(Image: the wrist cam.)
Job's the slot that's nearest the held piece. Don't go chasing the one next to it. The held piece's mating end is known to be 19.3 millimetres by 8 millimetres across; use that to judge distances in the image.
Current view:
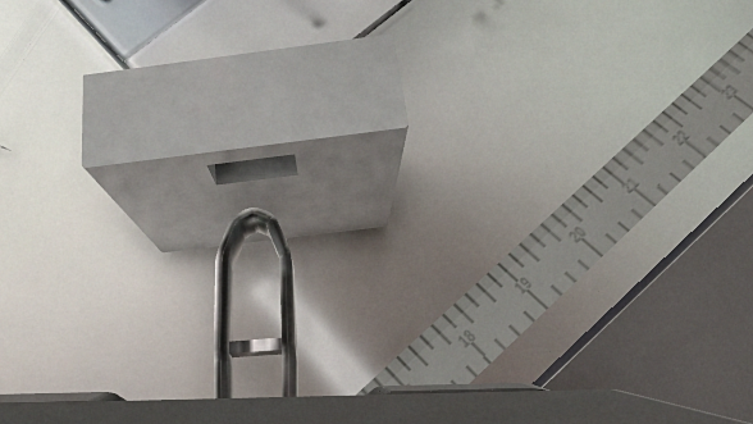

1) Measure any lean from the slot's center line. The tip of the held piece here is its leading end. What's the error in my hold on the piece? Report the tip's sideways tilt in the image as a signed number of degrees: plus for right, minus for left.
5°
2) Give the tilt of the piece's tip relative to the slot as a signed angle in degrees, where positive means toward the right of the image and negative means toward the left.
+5°
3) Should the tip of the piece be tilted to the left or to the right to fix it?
The tip should be tilted to the left.
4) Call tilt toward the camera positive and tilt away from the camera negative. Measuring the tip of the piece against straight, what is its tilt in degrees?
-6°
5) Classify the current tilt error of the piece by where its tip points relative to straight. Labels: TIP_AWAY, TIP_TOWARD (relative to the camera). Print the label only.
TIP_AWAY
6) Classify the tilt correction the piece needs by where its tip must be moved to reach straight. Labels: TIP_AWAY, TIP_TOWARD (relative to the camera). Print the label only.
TIP_TOWARD
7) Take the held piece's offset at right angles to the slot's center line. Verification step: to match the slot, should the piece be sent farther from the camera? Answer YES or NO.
NO
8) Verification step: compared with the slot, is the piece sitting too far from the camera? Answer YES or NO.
YES
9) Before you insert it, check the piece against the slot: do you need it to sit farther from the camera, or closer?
Closer
